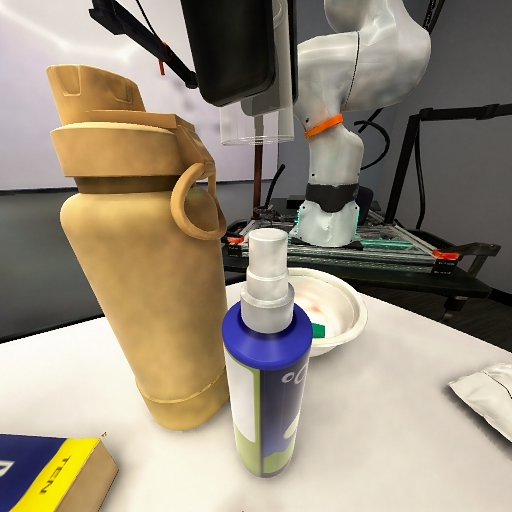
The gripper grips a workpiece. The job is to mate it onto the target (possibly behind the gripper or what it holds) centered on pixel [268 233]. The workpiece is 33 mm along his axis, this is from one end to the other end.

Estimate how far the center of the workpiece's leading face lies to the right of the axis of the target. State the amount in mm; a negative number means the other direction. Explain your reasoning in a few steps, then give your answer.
Lower end at (257, 142), target at (268, 233)
Gap along the axis ≈ 34.8 mm
Pushed straight on, it lands at (258, 231)
Its miss has a component of 9.7 px to the left
Scale that way ≈ 2.21 px/mm
Offset = 9.7 / 2.21 = 4.4 mm
Final answer: -4.4
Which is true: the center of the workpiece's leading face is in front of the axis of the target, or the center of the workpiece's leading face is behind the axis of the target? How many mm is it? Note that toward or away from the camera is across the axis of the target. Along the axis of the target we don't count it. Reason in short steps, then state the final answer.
Lower end at (257, 142), target at (268, 233)
Gap along the axis ≈ 34.8 mm
Pushed straight on, it lands at (258, 231)
Its miss has a component of 1.7 px away from the viewer
Scale that way ≈ 0.68 px/mm
Offset = 1.7 / 0.68 = 2.5 mm
Final answer: behind, 2.5 mm
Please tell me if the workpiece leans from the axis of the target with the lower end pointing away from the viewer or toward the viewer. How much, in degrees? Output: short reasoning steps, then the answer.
Lower end at (257, 142)
10 mm back along its center line: (255, 109)
If it were straight, that would be at (257, 109)
The difference has a component of 0.6 px toward the viewer
At about 0.88 px/mm, that's 0.6 / 0.88 = 0.7 mm
Its tail end leans asin(0.7 / 10) = 4° that way, so its lower end points away from the viewer
Final answer: away, 4°
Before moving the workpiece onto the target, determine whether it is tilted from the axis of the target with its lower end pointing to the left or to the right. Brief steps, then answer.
Lower end at (257, 142)
10 mm back along its center line: (255, 109)
If it were straight, that would be at (257, 109)
The difference has a component of 1.2 px to the left
At about 2.84 px/mm, that's 1.2 / 2.84 = 0.4 mm
Its tail end leans asin(0.4 / 10) = 2° that way, so its lower end points to the right
Final answer: right
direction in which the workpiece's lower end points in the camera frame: [0.06, 0.87, 0.48]
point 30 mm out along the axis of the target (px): (269, 156)
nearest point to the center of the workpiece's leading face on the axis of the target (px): (269, 141)
